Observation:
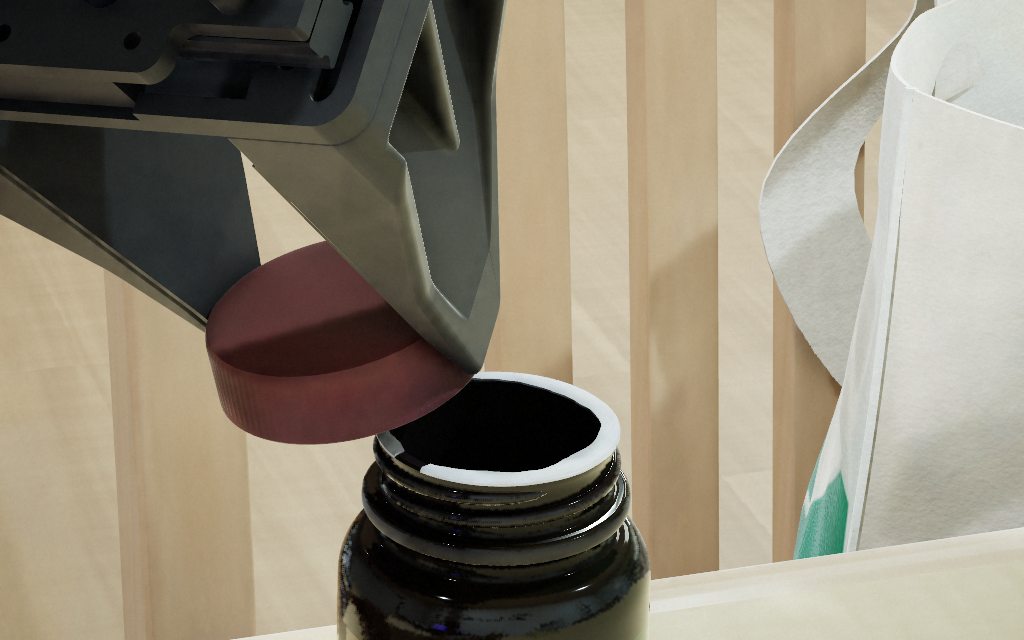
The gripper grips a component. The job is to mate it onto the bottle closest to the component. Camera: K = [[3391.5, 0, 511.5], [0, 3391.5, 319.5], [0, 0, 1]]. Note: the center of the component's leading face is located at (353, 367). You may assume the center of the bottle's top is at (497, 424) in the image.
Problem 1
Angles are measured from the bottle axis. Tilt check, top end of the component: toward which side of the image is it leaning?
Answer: Left

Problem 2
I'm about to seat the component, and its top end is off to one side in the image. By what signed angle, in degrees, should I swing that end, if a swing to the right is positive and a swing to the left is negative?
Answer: 13°

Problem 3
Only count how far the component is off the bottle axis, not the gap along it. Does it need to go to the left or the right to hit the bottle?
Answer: right

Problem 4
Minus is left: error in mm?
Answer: -21.4 mm

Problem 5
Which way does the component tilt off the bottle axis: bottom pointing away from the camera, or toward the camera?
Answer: Away

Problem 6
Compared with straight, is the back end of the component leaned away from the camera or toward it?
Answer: Toward the camera

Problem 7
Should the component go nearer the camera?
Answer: Yes

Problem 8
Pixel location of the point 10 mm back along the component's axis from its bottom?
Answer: (338, 310)

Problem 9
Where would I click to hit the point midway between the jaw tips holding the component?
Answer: (356, 322)

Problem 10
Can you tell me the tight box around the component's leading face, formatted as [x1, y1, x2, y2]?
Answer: [220, 293, 487, 445]

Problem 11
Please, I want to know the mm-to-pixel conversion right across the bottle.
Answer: 6.8

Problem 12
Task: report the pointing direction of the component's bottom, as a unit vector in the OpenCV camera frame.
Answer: [0.20, 0.84, 0.50]

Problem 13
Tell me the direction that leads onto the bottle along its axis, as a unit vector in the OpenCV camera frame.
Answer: [-0.02, 0.90, 0.43]

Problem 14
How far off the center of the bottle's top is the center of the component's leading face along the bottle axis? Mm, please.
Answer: 5.2 mm

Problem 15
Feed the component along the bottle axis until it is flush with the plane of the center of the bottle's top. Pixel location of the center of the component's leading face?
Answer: (353, 398)
